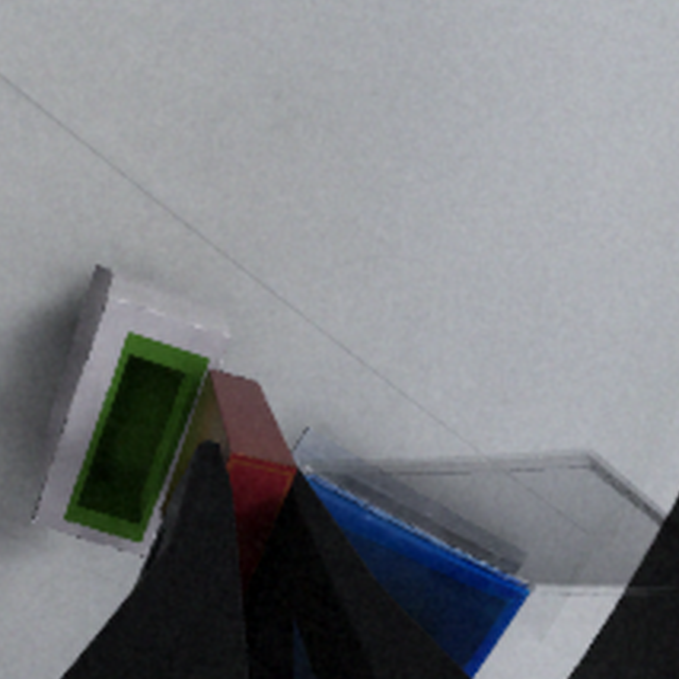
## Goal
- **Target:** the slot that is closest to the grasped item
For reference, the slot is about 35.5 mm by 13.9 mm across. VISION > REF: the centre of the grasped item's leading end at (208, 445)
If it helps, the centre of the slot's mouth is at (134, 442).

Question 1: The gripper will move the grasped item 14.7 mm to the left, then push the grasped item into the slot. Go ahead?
Yes. It's already straight, so go ahead.
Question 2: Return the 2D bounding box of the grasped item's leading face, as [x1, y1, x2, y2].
[160, 365, 258, 519]
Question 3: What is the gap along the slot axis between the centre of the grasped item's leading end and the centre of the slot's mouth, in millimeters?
4.7
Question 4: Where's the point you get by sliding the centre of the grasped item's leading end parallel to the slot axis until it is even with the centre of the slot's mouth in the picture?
(206, 437)
